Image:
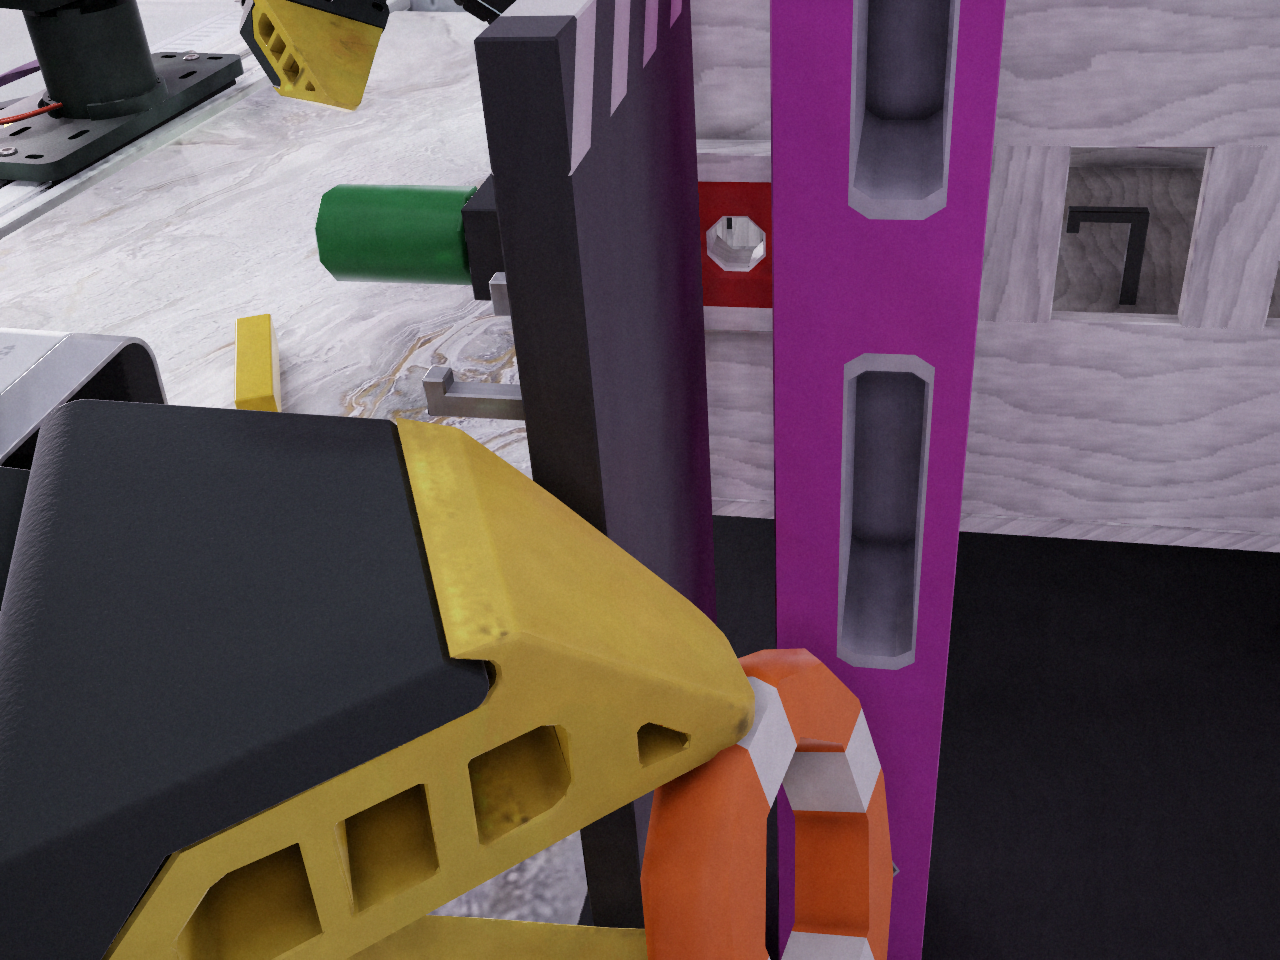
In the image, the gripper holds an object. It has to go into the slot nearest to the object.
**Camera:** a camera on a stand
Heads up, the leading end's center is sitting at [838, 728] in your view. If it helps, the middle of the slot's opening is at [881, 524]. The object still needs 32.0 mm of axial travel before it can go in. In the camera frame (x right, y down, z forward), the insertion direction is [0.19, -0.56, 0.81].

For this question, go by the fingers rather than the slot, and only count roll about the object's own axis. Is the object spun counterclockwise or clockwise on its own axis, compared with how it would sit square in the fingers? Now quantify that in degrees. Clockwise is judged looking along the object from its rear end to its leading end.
19° counterclockwise
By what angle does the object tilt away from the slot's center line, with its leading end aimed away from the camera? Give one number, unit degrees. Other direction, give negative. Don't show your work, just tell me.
0
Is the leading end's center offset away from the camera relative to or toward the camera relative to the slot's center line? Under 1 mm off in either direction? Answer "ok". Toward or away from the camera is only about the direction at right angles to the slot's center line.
Away
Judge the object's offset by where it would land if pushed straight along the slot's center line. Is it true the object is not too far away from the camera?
No
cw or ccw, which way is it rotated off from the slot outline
ccw
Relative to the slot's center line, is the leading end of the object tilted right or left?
Right
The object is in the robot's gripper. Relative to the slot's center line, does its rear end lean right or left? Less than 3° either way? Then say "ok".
Left
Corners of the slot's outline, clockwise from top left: [848, 369], [930, 372], [911, 658], [840, 652]
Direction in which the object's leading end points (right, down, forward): [0.38, -0.52, 0.76]
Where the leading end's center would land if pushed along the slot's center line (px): [853, 565]
